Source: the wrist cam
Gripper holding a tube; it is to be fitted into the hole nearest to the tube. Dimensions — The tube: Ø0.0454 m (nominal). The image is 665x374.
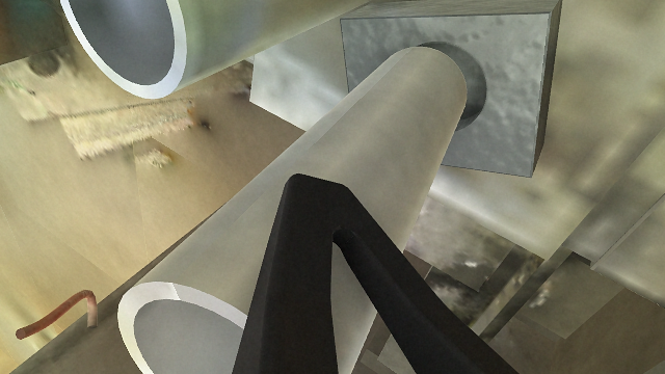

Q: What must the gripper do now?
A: Tilt the tube's rear end 7° left and 4° down in the image, pivoting on its leading end. Move the tube 7 mm right and 2 mm up in the image. Then slide it straight in.
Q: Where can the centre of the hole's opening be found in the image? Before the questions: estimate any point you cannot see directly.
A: [437, 89]
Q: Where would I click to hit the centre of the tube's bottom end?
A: [418, 94]
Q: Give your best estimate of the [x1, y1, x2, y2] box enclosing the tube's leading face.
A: [374, 46, 467, 137]
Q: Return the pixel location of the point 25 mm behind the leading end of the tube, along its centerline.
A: [405, 112]
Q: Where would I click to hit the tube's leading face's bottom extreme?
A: [412, 136]
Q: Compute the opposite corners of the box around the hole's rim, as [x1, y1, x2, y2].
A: [394, 41, 486, 133]
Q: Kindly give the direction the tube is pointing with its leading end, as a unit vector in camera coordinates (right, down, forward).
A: [0.39, -0.49, 0.78]
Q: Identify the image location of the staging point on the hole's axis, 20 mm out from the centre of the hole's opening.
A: [423, 104]
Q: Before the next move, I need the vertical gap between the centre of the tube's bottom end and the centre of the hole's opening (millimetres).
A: 7
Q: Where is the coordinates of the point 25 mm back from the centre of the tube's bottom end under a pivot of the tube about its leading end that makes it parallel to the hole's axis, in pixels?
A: [398, 114]
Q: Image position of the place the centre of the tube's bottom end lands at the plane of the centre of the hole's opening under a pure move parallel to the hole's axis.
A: [423, 89]
